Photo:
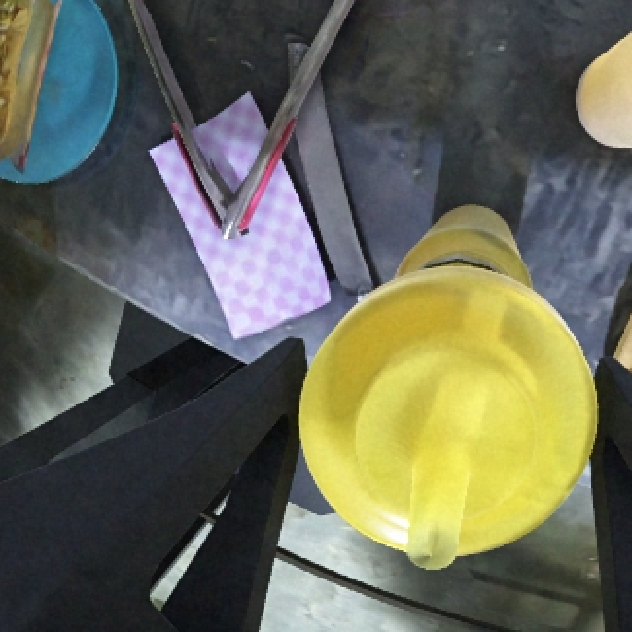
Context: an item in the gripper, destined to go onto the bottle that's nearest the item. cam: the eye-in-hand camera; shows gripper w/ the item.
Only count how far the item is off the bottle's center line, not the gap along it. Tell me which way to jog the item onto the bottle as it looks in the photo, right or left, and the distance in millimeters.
Left, 3.7 millimeters
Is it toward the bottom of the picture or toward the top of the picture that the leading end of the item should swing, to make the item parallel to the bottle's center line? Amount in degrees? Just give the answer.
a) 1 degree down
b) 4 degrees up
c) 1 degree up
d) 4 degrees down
b
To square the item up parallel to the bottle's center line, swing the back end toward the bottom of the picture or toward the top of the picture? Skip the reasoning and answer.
down
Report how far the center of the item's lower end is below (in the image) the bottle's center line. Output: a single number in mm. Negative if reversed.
-14.4
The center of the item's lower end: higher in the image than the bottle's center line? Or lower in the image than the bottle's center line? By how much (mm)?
14.4 mm higher
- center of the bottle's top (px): [458, 321]
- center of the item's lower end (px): [449, 402]
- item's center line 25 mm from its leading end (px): [444, 454]
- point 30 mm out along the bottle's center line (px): [453, 344]
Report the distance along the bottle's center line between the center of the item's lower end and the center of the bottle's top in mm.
Unclear from this far: probably 107 to 131 mm. A closer look would help.
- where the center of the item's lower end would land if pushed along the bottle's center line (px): [467, 286]
